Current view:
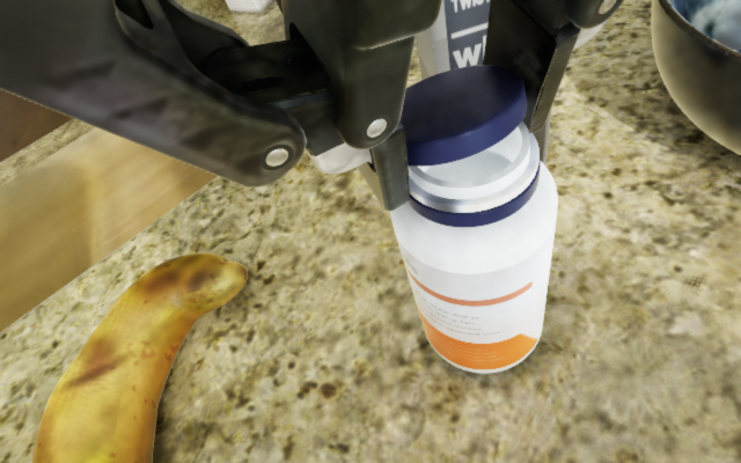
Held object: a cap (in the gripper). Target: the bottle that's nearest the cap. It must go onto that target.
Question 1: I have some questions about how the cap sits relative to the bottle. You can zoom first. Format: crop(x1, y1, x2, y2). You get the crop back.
crop(320, 0, 600, 280)
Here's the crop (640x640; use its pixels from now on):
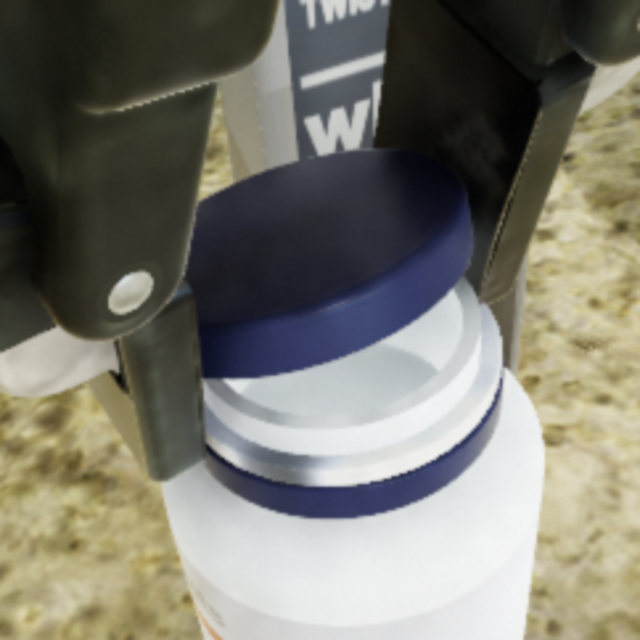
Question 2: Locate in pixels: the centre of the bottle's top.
(332, 326)
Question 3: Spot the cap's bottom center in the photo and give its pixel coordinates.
(298, 280)
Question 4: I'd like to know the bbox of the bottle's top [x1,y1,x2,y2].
[192, 236, 481, 430]
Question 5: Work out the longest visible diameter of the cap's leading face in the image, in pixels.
348 px
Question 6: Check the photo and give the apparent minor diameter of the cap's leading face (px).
157 px
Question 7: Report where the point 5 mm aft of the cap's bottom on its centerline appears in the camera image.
(287, 241)
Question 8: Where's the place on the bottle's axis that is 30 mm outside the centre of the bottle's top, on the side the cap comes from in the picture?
(311, 88)
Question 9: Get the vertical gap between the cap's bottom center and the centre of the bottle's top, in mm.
6 mm
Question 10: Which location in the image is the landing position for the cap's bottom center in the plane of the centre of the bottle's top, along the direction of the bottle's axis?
(303, 321)
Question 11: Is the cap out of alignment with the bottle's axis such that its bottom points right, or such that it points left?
right
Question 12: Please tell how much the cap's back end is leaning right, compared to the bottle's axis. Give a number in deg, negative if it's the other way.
-8
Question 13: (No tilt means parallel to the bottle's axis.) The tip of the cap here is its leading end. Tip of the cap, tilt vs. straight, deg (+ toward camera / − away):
11°
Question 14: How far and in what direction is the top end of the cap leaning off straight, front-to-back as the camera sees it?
11° away from the camera
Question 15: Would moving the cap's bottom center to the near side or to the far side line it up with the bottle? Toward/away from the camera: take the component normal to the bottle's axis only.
near side
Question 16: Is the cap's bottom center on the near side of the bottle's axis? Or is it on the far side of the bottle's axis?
far side
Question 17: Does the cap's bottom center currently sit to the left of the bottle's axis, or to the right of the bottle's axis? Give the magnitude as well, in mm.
left, 3 mm
